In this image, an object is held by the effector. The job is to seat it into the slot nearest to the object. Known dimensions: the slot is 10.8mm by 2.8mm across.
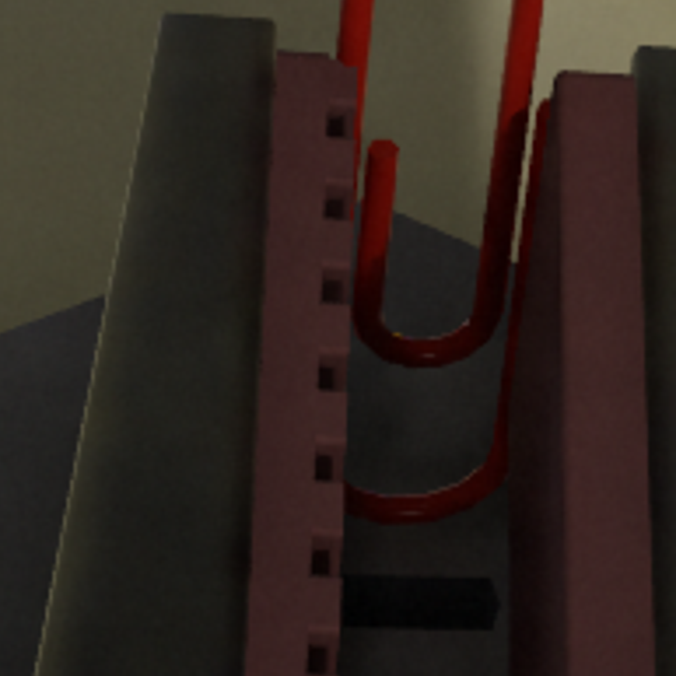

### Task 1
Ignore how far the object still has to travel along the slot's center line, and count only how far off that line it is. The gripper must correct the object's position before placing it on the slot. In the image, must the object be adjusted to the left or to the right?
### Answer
To the left

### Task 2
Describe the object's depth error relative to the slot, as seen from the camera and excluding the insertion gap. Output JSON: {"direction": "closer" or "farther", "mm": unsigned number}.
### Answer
{"direction": "farther", "mm": 3}

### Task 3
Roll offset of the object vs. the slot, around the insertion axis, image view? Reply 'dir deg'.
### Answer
ccw 5

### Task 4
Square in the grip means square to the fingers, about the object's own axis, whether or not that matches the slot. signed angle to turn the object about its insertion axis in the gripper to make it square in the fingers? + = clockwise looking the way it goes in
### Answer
+6°

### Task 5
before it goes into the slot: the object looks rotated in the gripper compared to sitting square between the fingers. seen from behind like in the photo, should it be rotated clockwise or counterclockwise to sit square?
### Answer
clockwise

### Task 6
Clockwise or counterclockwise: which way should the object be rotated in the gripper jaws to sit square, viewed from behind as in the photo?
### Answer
Clockwise
